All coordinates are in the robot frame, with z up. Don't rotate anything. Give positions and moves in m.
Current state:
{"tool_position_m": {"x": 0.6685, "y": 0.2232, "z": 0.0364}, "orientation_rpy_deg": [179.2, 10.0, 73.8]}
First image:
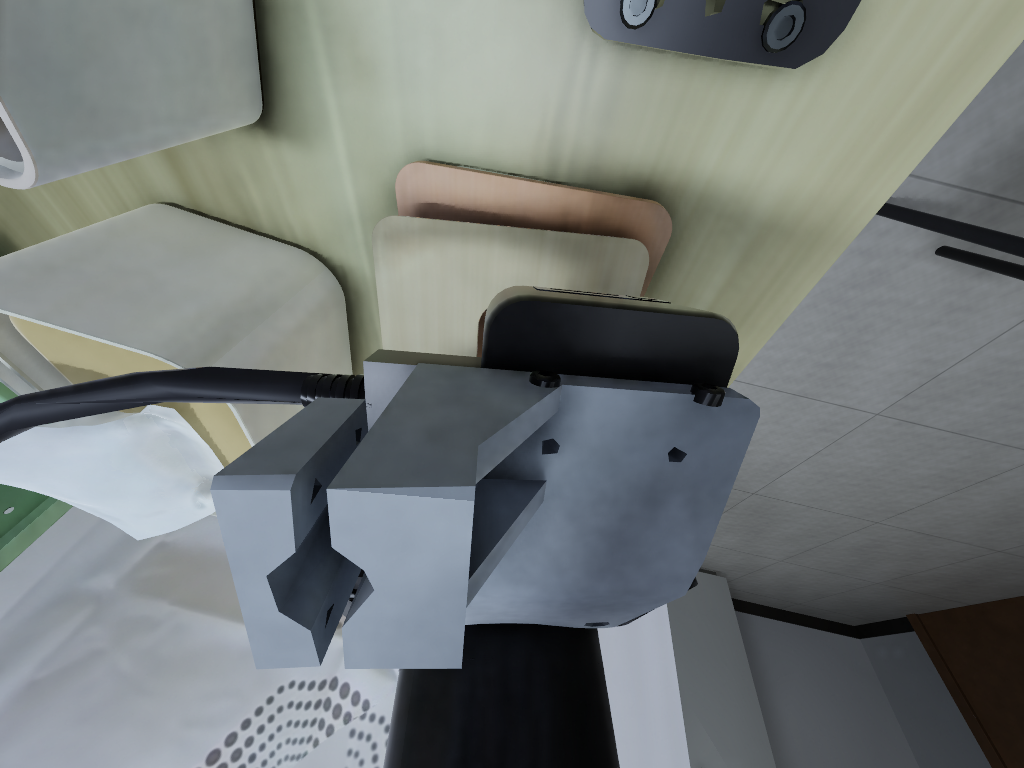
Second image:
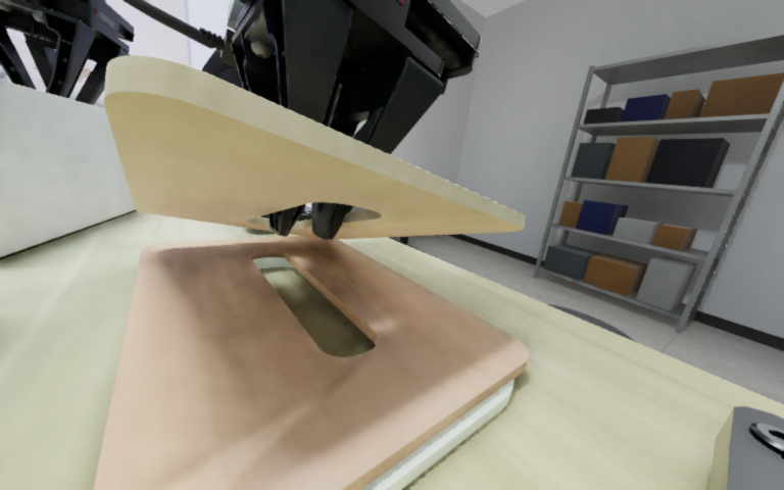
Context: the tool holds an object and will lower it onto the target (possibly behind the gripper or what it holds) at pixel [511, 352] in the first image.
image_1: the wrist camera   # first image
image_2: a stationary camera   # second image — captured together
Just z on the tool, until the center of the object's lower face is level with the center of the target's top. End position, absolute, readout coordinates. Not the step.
{"x": 0.6685, "y": 0.2232, "z": 0.0048}
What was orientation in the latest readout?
[179.2, 10.0, 73.8]
